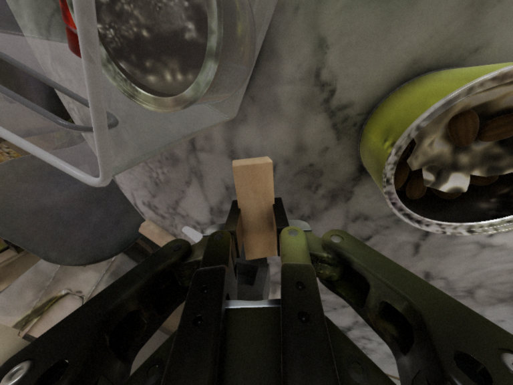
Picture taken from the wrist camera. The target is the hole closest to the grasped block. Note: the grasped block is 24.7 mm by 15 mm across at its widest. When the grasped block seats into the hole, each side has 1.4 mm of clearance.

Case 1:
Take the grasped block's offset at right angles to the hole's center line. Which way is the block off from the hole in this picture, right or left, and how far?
Right, 19.0 mm

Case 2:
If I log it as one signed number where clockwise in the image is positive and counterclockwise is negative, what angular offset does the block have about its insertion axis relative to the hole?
-23°

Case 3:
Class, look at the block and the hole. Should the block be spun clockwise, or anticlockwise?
clockwise

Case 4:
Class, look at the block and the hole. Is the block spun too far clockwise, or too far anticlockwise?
anticlockwise

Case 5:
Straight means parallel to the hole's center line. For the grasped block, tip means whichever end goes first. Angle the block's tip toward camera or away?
away

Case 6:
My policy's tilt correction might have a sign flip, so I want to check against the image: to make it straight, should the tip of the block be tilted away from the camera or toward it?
The tip should be tilted away from the camera.

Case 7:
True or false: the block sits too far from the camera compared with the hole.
True

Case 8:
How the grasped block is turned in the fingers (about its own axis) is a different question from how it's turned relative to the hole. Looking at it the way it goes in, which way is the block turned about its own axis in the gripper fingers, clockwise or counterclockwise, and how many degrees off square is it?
8° counterclockwise
